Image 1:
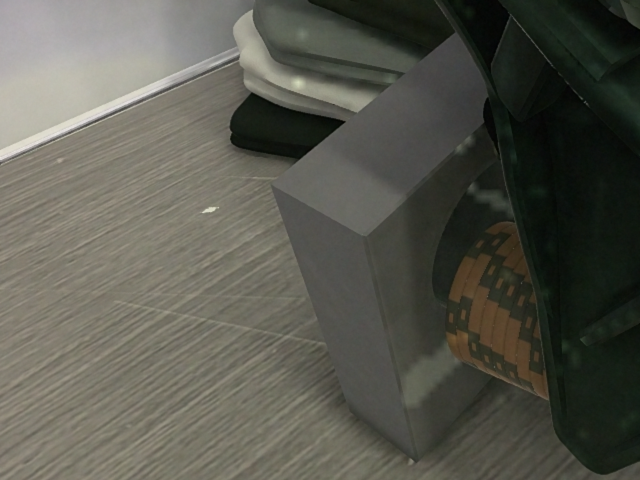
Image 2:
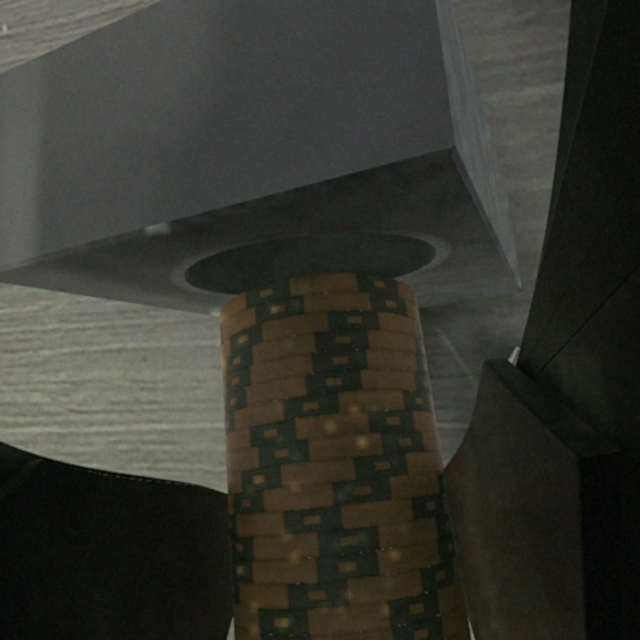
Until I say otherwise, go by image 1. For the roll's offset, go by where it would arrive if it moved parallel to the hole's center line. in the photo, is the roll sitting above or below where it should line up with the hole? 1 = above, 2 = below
2

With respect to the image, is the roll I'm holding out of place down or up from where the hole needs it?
down

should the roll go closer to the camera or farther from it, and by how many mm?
closer to the camera, 9 mm

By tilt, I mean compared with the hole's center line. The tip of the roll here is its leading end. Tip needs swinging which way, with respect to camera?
Toward the camera.

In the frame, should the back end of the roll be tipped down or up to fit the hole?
down
